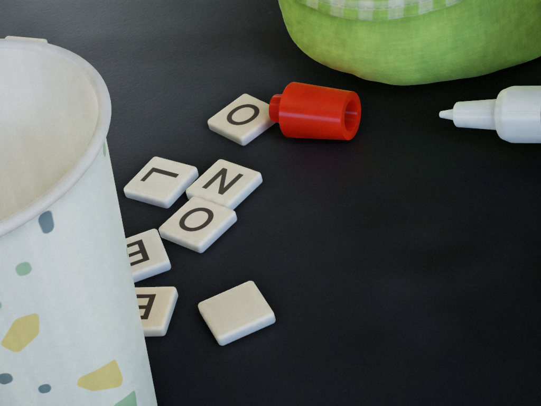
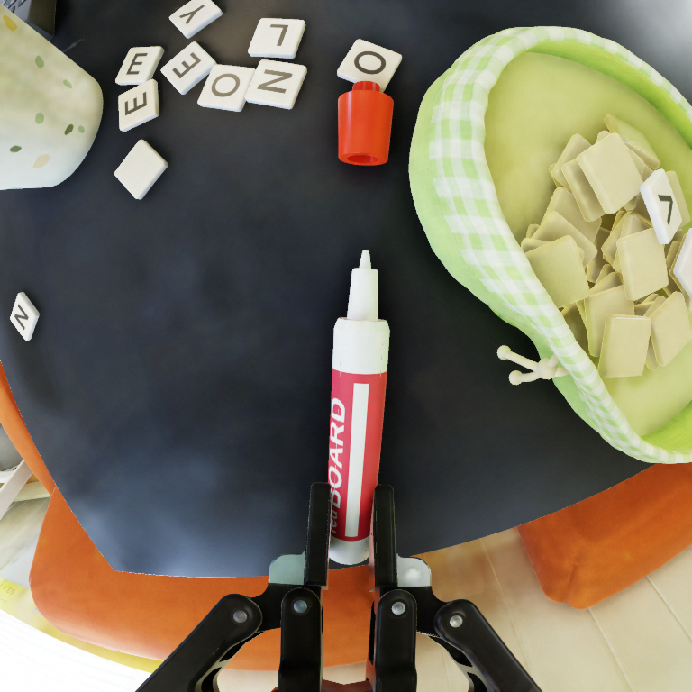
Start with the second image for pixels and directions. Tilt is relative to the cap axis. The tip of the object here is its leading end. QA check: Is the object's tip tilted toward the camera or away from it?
The tip is tilted 7° away from the camera.
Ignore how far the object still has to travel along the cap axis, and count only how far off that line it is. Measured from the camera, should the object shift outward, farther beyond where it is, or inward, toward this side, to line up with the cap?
Outward
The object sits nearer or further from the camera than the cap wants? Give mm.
Nearer, 2.4 mm.
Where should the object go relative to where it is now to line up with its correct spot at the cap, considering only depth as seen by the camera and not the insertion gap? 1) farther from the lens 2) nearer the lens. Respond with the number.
1
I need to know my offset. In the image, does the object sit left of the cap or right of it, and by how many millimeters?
Right of it, 2.3 mm
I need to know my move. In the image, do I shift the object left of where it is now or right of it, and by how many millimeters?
Left of it, 2.3 mm
